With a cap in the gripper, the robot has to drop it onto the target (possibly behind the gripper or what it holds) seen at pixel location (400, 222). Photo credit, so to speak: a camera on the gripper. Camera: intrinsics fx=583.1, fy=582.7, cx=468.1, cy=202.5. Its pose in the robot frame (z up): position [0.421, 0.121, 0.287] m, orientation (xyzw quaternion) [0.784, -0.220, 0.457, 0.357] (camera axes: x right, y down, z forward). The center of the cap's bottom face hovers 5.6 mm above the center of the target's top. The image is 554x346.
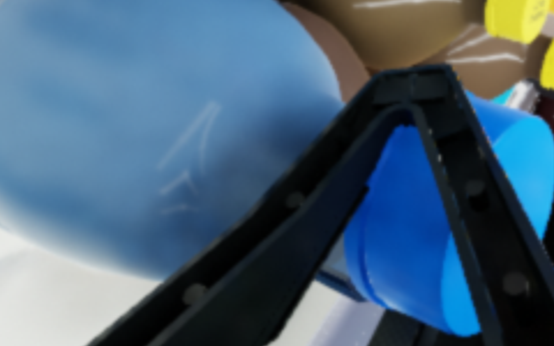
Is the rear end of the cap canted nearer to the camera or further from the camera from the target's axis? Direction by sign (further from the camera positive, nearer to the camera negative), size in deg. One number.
-7
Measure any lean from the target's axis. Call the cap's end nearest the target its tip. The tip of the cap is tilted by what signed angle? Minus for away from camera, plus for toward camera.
-7°
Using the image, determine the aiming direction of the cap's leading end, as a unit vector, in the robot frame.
[0.04, -0.12, -0.99]
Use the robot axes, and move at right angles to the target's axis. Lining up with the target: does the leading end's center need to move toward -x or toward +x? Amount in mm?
0.9 mm -x
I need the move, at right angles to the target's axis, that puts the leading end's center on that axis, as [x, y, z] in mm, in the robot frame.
[-0.9, -9.8, 0.0]
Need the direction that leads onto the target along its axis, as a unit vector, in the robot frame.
[0.00, 0.00, -1.00]
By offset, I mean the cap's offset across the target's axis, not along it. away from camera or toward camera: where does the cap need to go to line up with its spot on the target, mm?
away from camera, 7.7 mm
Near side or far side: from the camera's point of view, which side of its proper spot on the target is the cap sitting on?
Near side
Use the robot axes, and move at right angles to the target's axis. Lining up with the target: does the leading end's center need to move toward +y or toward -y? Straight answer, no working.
-y
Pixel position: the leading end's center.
[422, 197]
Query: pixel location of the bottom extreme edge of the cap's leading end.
[379, 303]
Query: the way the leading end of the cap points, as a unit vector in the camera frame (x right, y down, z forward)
[-0.84, -0.30, 0.44]
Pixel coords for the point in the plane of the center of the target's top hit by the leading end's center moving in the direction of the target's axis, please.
[398, 187]
